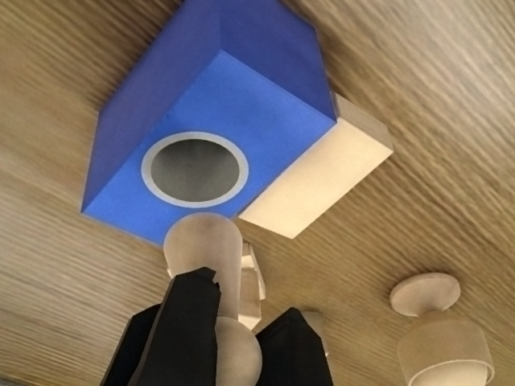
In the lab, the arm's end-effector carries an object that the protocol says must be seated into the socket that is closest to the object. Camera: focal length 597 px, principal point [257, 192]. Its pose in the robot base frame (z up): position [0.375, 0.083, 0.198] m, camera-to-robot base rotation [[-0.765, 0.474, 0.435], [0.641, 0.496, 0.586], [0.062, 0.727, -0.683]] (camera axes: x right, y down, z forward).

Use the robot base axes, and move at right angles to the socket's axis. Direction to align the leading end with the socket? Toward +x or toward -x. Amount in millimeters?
-x, 2.2 mm

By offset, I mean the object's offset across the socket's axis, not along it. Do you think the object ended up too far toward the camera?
No

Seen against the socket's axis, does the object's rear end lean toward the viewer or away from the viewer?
Toward

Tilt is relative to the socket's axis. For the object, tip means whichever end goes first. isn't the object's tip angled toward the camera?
no

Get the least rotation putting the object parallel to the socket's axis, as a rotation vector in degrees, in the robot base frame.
[-10, 16, 0]

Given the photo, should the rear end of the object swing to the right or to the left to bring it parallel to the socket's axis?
Left

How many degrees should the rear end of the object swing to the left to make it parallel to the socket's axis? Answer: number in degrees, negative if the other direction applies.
4

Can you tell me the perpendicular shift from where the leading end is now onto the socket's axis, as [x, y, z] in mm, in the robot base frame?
[-2.2, -6.1, 0.0]
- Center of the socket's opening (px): [195, 172]
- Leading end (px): [203, 245]
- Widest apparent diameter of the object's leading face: 79 px
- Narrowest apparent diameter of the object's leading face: 65 px
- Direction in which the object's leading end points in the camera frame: [-0.15, -0.47, 0.87]
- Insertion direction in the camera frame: [-0.06, -0.73, 0.68]
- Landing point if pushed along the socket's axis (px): [203, 184]
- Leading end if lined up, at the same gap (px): [194, 233]
